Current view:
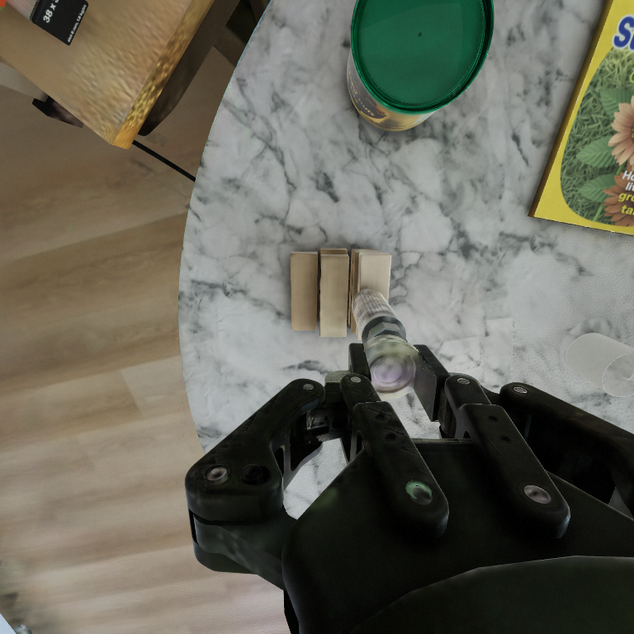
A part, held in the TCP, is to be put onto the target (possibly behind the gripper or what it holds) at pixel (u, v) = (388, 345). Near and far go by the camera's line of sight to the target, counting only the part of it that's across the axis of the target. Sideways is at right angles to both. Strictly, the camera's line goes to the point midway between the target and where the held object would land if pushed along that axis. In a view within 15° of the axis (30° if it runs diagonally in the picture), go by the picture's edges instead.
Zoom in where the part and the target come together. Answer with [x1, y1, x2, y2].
[350, 300, 450, 400]
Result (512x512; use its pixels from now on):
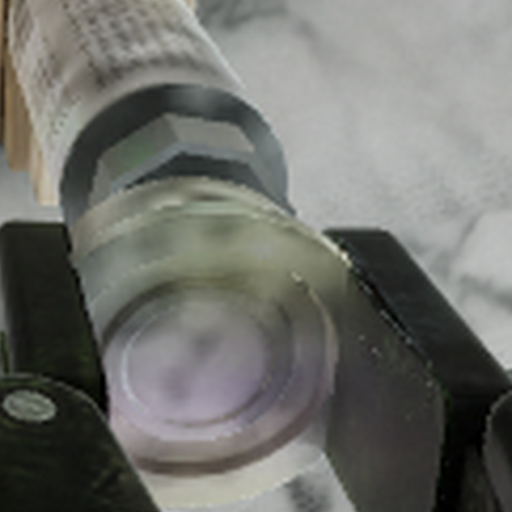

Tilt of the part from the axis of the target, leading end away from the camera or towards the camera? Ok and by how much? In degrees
Towards, 7°

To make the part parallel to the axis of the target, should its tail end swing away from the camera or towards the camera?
Towards

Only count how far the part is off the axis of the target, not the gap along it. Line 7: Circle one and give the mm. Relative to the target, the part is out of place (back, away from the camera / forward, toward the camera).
Forward, toward the camera, 6.0 mm

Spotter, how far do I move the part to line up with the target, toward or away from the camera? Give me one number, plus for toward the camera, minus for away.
-6.0 mm

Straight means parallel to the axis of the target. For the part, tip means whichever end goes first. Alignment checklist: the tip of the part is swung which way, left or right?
right

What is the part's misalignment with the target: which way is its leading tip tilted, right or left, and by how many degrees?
Right, 4 degrees
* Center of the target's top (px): (195, 232)
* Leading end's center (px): (175, 294)
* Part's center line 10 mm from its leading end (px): (193, 351)
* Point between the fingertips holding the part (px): (178, 308)
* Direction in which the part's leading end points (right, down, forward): [0.01, -0.45, 0.89]
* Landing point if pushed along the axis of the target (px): (138, 207)
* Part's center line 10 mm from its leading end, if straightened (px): (194, 338)
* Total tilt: 8°
